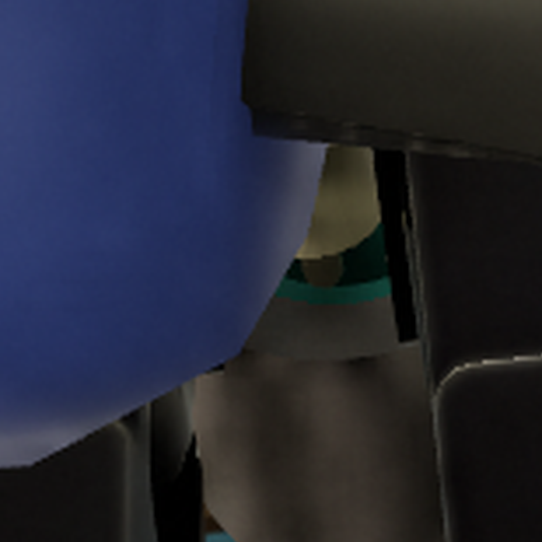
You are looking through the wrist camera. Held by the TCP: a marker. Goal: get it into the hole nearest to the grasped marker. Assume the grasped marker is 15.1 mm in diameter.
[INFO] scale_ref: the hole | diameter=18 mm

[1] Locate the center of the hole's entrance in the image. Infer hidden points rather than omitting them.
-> (347, 211)
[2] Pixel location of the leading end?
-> (325, 283)
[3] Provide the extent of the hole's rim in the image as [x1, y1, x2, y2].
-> [244, 142, 452, 286]
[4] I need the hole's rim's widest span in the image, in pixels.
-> 210 px
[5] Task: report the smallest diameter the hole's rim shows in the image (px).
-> 141 px
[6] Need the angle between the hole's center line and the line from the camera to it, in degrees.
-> 49°
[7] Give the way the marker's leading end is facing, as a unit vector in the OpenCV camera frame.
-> [0.11, 0.88, 0.45]
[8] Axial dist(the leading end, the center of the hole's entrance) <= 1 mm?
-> Yes
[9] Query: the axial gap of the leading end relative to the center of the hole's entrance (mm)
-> 0.1 mm
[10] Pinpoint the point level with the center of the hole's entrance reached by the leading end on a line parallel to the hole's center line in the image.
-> (325, 284)
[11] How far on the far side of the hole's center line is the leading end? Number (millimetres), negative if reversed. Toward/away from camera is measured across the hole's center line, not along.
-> -8.3
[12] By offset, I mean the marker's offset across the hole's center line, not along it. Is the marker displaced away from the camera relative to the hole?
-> No
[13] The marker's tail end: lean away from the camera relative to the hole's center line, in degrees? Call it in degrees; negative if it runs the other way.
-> 1
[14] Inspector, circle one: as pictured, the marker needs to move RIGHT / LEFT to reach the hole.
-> Right
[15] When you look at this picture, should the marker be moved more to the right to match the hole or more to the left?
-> right
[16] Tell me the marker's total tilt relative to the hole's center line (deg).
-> 1°
